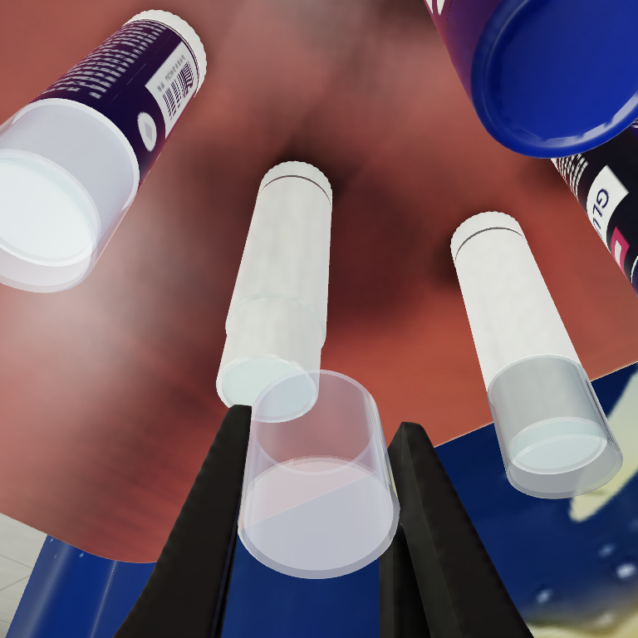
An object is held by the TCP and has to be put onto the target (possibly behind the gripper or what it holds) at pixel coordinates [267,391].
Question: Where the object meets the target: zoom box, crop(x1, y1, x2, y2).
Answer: crop(160, 240, 520, 600)
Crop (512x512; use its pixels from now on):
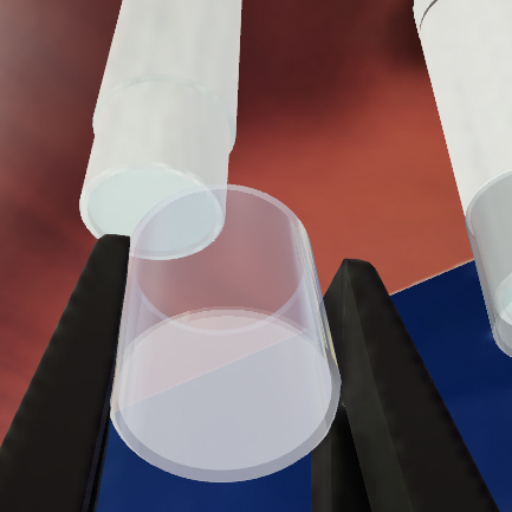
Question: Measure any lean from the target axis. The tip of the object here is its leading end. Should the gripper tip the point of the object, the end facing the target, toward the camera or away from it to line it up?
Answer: Toward the camera
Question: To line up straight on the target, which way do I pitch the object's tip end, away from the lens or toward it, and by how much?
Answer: Toward the lens, 16°
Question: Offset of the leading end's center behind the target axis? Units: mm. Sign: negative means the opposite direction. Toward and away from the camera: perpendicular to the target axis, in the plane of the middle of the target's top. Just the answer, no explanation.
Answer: -7.3
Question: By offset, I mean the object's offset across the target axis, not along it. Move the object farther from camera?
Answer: Yes
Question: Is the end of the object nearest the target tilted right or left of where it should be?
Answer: left
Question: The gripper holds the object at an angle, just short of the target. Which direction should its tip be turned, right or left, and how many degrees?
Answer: Right, 2 degrees
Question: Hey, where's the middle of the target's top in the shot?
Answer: (152, 215)
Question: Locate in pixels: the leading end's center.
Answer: (219, 263)
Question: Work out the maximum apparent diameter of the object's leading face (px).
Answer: 186
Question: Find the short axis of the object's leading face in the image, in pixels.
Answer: 152
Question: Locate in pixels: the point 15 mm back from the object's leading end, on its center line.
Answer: (222, 340)
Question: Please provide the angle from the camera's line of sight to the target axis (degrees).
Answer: 49
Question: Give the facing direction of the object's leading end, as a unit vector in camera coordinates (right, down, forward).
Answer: [-0.03, -0.43, 0.90]
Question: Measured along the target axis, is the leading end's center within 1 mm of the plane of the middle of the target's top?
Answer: no
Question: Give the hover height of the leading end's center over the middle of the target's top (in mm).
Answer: 13.5
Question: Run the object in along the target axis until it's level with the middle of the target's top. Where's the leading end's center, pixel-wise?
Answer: (223, 189)
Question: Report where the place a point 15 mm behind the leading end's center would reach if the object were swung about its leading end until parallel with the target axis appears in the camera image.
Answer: (214, 363)
